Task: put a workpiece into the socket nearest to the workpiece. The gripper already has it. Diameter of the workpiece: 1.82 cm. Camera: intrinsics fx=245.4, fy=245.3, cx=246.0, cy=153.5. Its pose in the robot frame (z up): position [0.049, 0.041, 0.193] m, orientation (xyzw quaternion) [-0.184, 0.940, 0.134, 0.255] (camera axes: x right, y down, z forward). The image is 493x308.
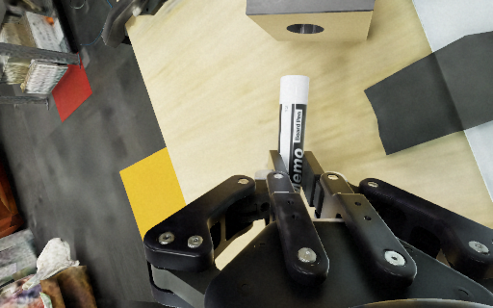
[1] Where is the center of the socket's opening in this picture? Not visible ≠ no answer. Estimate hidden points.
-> [304, 29]

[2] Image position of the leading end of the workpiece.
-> [294, 77]

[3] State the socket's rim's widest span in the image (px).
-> 38

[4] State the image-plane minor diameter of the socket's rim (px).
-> 10

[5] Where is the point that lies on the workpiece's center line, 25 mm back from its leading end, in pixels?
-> [292, 116]

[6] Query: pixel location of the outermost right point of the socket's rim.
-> [324, 30]

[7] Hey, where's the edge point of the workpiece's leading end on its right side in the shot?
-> [309, 77]

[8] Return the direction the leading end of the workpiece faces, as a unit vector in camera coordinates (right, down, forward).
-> [0.04, -0.99, -0.13]

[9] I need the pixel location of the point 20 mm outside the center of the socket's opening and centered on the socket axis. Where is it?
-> [300, 63]

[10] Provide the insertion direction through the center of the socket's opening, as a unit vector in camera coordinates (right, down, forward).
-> [0.09, -0.97, -0.24]

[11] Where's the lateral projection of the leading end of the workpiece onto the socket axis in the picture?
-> [298, 77]

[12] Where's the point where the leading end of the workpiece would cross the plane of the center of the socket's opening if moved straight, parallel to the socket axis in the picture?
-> [301, 29]

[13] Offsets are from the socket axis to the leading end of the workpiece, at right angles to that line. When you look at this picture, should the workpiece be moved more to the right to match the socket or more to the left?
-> right

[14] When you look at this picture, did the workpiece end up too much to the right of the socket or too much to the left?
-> left

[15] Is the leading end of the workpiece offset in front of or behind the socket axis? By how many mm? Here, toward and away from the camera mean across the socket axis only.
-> Can't tell exactly from this view: probably between 0.0 mm and 10.0 mm behind. A closer look or another angle would help.

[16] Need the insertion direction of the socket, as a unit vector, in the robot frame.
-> [0.23, -0.97, 0.00]

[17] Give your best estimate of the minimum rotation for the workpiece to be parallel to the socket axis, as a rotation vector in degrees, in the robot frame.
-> [-4, -1, -6]

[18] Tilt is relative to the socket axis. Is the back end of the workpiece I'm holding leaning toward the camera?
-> Yes.

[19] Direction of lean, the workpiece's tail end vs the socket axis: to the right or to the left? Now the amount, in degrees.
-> 4.1 deg right

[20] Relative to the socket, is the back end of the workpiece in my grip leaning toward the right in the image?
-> Yes
